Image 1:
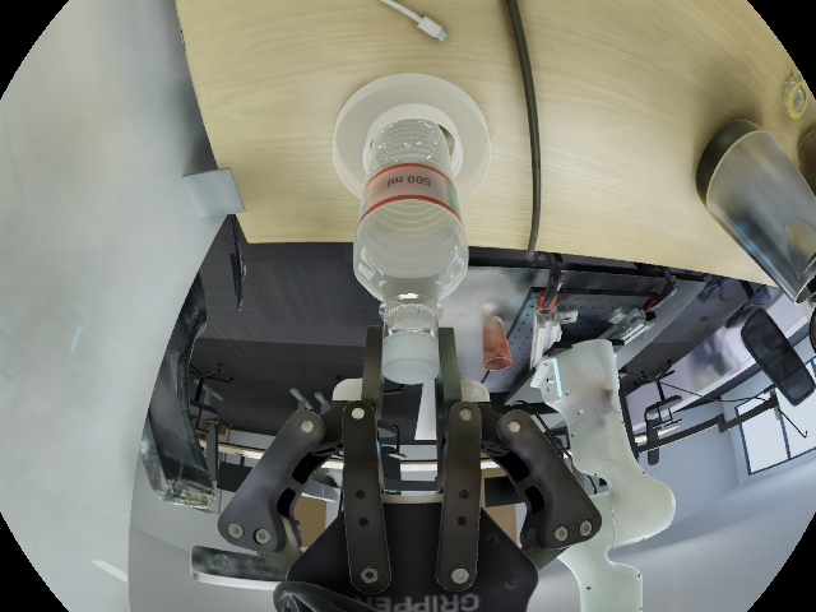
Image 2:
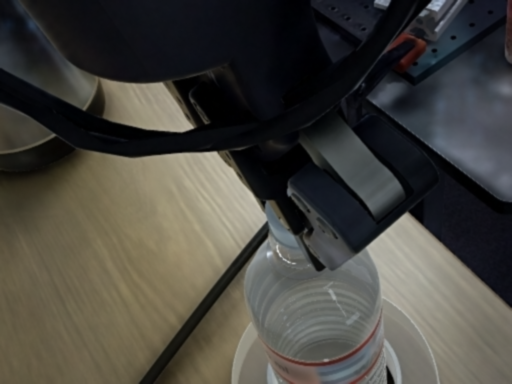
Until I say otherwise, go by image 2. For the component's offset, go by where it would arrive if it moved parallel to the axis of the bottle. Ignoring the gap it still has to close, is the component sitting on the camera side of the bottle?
No
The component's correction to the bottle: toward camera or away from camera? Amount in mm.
Toward camera, 1.4 mm.
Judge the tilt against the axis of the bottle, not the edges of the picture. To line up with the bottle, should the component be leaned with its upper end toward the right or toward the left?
Its upper end should be leaned toward the right.
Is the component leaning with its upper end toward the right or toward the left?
Its upper end is leaning toward the left.
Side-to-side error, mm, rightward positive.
3.2 mm
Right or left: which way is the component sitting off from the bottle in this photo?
right
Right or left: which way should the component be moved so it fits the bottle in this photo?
left
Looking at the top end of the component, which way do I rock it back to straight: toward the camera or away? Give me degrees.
Away from the camera, 2.9°
